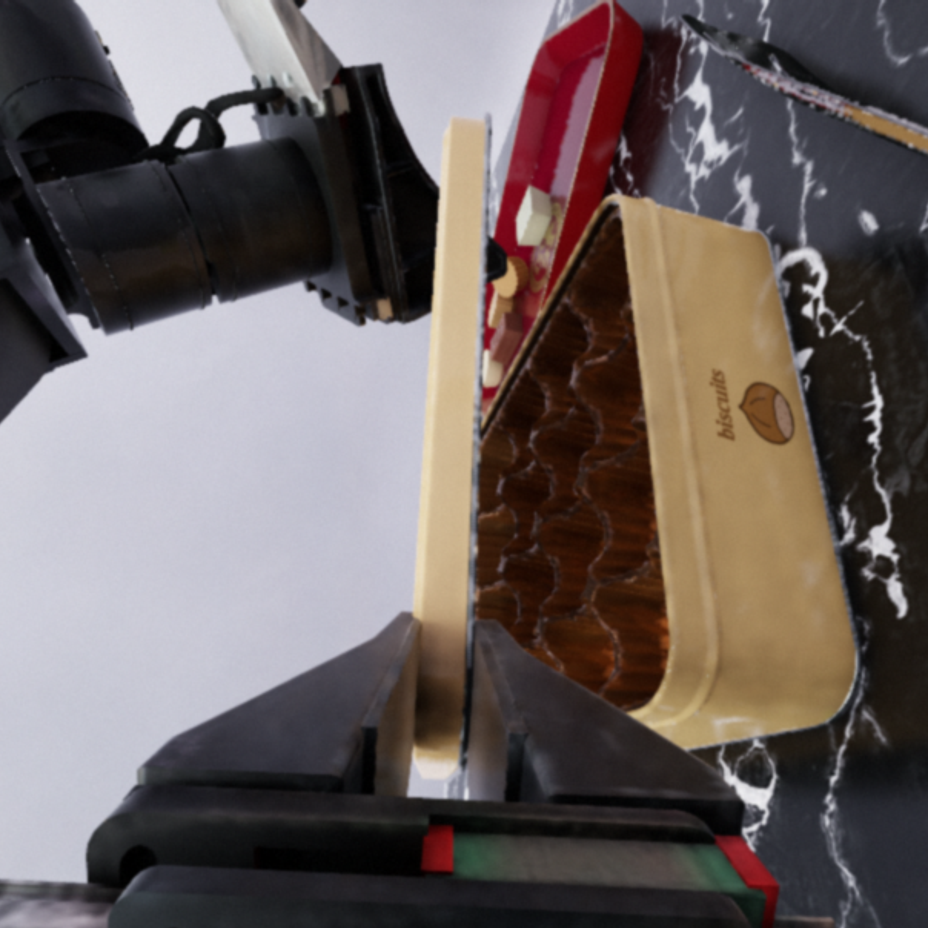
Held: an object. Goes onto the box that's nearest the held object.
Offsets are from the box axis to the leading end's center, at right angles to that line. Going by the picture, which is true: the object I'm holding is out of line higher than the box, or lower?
lower
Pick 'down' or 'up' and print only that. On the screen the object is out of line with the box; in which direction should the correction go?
up
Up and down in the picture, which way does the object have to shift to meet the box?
Up
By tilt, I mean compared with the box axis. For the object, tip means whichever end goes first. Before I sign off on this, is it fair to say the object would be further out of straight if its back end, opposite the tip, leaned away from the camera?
Yes
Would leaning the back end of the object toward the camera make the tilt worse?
No
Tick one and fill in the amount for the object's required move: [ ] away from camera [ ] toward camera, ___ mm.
Away from camera, 22 mm
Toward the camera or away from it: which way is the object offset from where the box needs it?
Toward
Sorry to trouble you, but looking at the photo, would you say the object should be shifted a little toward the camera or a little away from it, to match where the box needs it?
away
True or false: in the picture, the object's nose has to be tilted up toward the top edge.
False
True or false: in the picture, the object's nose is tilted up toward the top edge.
True
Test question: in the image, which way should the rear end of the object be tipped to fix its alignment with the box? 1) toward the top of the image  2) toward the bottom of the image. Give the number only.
1
